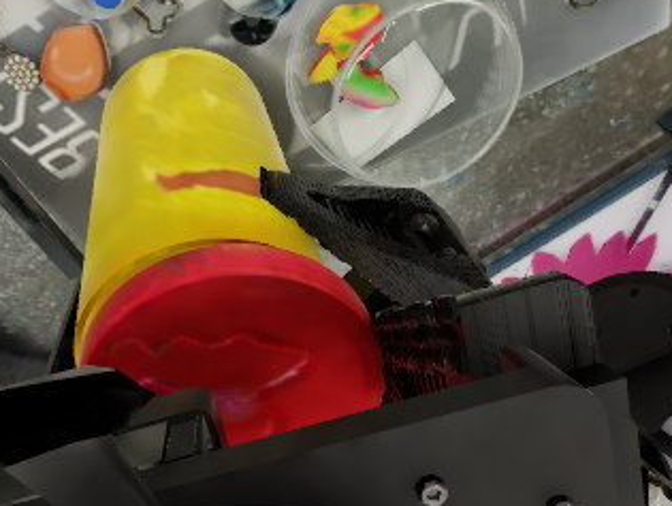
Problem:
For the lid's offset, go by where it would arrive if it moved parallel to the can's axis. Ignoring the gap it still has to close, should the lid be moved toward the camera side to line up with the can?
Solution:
Yes

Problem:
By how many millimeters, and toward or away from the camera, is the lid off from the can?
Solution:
1.6 mm away from the camera.

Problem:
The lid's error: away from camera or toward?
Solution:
Away from the camera.

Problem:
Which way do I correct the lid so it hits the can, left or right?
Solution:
left

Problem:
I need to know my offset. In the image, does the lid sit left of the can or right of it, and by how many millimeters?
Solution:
Right of it, 4.3 mm

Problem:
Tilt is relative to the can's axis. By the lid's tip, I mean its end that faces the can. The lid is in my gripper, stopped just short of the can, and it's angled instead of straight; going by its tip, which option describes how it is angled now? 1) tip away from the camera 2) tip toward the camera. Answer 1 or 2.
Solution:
1
